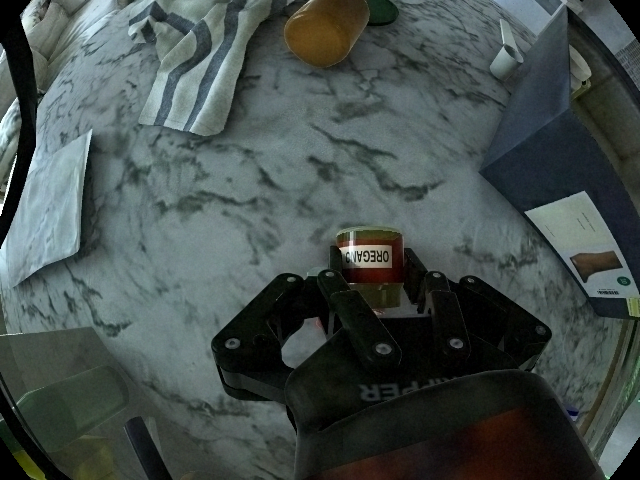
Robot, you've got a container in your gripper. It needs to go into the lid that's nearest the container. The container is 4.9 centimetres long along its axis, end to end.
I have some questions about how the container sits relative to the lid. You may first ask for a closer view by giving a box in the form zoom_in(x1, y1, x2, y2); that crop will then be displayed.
zoom_in(290, 140, 470, 320)
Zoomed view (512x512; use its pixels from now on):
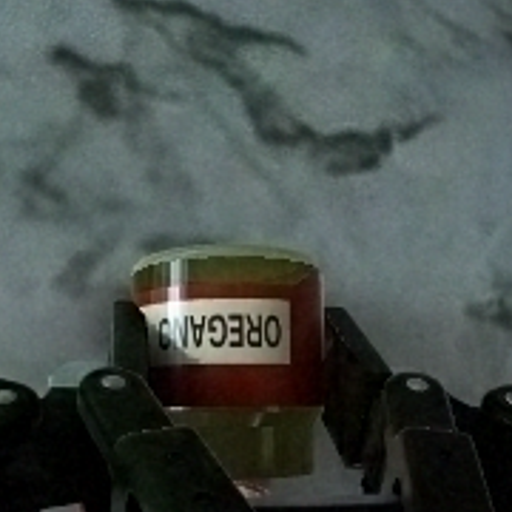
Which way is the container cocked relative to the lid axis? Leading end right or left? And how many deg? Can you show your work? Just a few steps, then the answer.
Leading end at (226, 473)
30 mm back along its center line: (226, 342)
If it were straight, that would be at (242, 342)
The difference has a component of 16.1 px left
At about 4.34 px/mm, that's 16.1 / 4.34 = 3.7 mm
Its back end leans asin(3.7 / 30) = 7° that way, so its leading end points right
=> right, 7°
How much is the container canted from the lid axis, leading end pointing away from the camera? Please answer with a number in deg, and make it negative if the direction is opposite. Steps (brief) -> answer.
If it were straight, the container would be seen about 84° from end-on
It's seen about 86° from end-on
Its back end leans 86 - 84 = 2° farther from the camera, so its leading end points closer to the camera
=> -2
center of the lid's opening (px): (178, 481)
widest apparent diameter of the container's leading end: 176 px
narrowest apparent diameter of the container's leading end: 14 px
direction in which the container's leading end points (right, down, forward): [-0.01, 0.98, -0.18]
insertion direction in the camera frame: [-0.13, 0.98, -0.13]
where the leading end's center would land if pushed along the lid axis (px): (224, 487)
